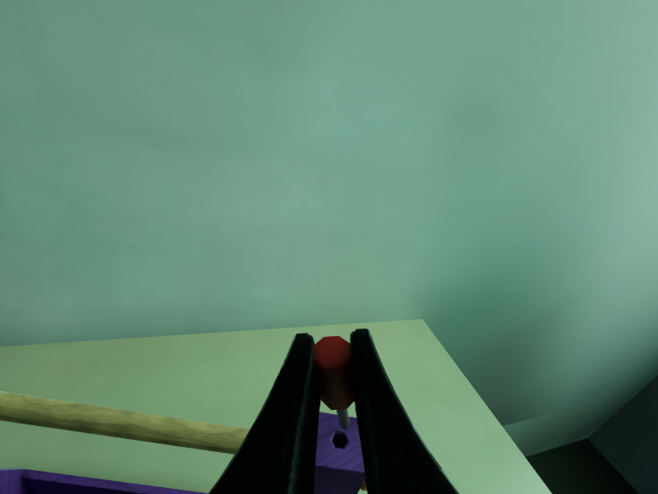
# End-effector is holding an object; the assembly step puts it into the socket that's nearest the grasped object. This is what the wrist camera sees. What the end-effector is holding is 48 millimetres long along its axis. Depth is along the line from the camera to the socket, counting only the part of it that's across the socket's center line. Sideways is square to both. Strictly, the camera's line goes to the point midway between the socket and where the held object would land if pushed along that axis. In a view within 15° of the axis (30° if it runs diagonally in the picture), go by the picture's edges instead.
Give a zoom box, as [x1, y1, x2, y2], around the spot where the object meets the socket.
[280, 370, 390, 480]
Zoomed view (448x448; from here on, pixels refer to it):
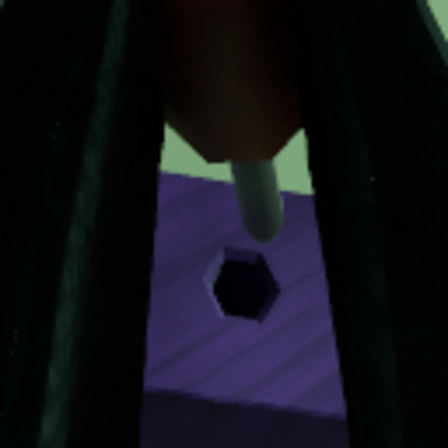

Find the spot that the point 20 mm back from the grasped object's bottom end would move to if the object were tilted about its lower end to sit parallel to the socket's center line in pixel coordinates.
(318, 109)

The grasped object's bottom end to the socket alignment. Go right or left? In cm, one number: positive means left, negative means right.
0.02

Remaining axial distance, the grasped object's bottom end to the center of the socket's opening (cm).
0.95 cm

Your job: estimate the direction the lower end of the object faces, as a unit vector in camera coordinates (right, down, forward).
[0.12, 0.83, 0.55]

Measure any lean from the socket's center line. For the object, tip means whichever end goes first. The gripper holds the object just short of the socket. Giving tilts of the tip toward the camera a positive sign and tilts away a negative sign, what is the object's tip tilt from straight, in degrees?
-12°

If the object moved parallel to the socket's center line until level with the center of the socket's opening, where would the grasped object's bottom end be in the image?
(242, 285)

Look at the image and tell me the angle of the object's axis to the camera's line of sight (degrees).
27

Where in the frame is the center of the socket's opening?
(241, 284)

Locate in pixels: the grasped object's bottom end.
(265, 233)

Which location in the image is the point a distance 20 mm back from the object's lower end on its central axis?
(244, 120)

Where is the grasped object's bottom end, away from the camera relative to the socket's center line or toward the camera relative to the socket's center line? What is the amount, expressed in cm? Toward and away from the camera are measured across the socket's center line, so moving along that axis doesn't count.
0.00 cm

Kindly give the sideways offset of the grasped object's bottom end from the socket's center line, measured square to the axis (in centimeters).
0.02
